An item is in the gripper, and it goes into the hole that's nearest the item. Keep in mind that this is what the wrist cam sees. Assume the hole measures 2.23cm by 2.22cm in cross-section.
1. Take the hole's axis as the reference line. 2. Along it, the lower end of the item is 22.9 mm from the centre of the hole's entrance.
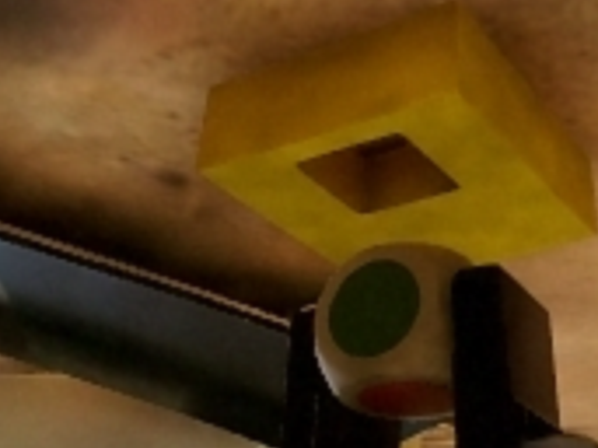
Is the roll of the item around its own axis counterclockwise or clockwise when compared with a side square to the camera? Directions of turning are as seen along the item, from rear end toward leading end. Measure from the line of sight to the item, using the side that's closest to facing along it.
counterclockwise

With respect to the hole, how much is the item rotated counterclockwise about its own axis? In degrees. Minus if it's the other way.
-1

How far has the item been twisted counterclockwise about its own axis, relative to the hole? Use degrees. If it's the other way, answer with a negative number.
-1

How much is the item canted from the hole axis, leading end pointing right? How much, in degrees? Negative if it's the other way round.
0

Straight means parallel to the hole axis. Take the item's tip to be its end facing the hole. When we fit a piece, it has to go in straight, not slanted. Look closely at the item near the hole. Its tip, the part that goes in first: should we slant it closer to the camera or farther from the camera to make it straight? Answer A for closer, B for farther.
A

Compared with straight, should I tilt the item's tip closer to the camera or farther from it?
Closer to the camera.

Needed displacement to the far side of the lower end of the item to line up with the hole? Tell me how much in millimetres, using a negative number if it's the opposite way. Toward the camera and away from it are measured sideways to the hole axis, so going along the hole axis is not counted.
10.6

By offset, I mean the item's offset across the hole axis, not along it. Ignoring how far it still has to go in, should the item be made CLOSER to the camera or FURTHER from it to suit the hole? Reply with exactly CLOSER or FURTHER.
FURTHER
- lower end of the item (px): (410, 271)
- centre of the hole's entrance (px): (378, 177)
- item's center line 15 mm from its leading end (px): (409, 360)
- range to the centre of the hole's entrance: 16.1 cm
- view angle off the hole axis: 60°
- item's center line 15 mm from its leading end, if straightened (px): (409, 363)
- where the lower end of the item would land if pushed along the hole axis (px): (411, 146)
